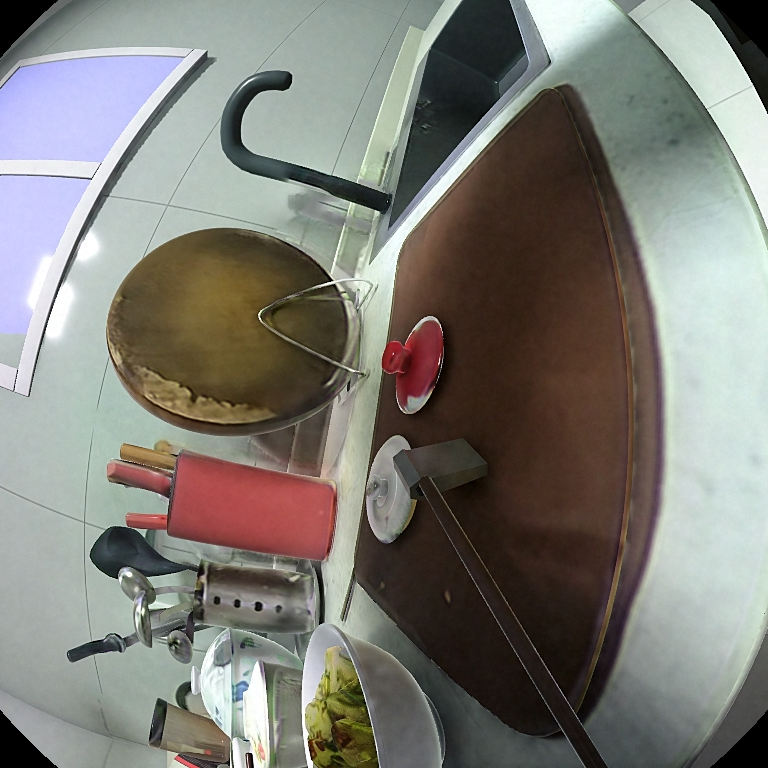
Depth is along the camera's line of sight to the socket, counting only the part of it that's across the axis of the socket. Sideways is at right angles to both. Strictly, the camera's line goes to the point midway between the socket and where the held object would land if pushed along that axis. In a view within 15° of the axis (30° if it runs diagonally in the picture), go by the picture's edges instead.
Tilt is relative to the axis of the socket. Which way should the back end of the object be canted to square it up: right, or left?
It should be canted right.
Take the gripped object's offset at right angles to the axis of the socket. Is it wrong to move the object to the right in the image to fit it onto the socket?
Yes
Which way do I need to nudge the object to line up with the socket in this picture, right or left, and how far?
Left, 3.3 mm
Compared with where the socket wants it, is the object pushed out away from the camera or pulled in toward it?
Pulled in
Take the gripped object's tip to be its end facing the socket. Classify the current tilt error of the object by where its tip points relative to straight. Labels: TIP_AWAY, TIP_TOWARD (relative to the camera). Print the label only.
TIP_AWAY
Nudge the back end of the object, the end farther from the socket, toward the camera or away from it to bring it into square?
Away from it
